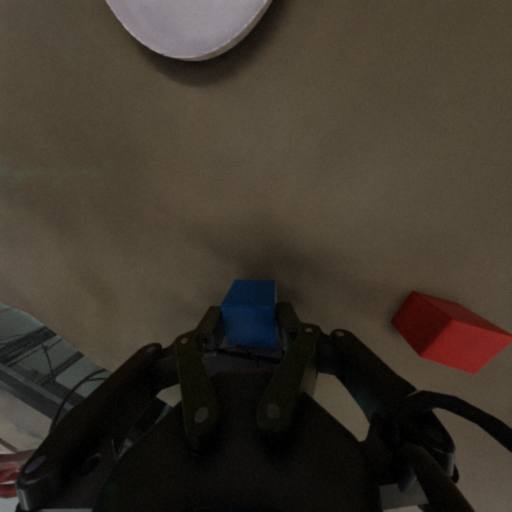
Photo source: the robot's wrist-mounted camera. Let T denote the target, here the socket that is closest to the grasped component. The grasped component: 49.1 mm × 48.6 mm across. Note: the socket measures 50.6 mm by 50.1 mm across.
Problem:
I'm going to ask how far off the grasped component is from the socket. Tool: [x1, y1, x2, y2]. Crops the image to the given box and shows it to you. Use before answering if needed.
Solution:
[190, 270, 310, 390]
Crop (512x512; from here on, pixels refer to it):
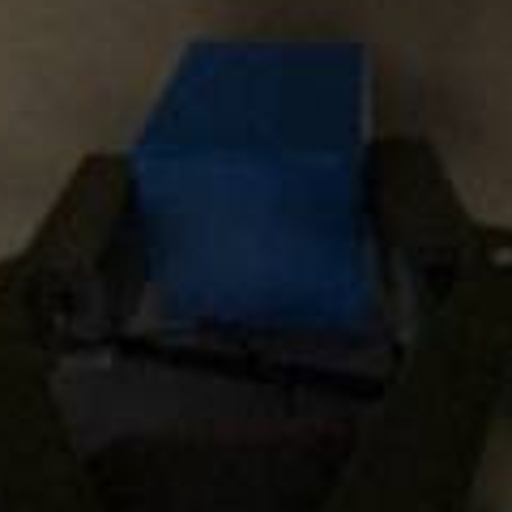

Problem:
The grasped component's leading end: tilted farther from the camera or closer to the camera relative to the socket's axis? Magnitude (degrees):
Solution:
2° farther

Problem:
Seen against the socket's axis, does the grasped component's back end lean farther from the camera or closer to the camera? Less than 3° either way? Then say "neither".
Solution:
neither

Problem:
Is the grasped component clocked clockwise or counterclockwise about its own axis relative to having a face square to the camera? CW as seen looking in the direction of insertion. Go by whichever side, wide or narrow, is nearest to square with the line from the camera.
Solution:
Clockwise

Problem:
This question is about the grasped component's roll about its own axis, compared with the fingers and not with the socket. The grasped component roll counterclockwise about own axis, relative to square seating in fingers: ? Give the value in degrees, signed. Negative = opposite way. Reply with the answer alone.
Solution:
-10

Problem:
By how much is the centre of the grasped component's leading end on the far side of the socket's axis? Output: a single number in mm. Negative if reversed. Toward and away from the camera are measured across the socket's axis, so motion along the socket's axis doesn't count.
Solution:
-2.0

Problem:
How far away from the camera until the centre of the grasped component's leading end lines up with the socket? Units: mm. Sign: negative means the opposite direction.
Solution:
2.0

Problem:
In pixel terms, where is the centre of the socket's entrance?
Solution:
(278, 252)

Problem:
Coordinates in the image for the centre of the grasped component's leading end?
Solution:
(276, 247)

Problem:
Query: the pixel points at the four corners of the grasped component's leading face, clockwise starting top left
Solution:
(210, 180), (371, 188), (366, 339), (158, 321)

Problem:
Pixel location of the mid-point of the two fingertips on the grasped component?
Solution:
(258, 171)

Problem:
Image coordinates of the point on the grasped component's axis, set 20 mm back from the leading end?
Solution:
(270, 187)

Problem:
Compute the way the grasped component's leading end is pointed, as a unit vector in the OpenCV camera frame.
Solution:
[0.07, 0.94, 0.34]

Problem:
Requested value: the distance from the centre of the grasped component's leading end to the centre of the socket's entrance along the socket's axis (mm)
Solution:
3.4

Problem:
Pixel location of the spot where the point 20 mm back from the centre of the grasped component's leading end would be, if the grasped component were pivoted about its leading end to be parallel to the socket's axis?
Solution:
(272, 185)

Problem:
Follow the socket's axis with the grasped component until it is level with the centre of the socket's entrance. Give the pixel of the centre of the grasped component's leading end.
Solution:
(276, 258)
